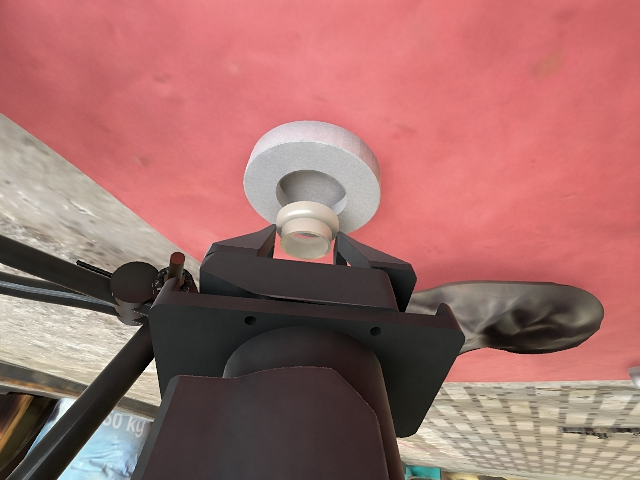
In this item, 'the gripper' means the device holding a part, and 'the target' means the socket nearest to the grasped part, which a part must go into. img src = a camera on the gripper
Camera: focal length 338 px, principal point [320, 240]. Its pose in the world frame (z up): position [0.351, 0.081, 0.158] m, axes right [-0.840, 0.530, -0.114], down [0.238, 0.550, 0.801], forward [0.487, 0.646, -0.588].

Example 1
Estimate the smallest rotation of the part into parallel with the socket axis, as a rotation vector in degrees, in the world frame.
[3, 3, 0]
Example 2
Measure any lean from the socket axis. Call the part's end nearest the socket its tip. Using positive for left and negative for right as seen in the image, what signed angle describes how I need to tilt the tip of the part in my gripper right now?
-4.2°
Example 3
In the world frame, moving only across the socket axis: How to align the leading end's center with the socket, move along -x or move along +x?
-x
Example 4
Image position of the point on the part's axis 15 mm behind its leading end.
[306, 241]
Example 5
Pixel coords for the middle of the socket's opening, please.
[311, 197]
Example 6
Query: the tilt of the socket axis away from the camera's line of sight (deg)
47.1°
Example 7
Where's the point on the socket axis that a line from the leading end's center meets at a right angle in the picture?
[309, 207]
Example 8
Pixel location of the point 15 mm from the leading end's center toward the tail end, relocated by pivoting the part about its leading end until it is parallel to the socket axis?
[304, 241]
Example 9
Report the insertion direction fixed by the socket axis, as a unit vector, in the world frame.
[0.00, 0.00, -1.00]
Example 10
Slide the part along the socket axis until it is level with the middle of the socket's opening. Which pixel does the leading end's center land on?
[309, 211]
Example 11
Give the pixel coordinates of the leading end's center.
[307, 221]
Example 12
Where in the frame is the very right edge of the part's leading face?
[338, 225]
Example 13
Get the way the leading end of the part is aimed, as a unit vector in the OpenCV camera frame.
[0.04, -0.82, 0.58]
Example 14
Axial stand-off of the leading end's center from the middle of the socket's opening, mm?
8.7 mm
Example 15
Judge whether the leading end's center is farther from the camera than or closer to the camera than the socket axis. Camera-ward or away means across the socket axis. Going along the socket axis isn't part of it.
farther
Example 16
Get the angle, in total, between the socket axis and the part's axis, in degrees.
4.3°
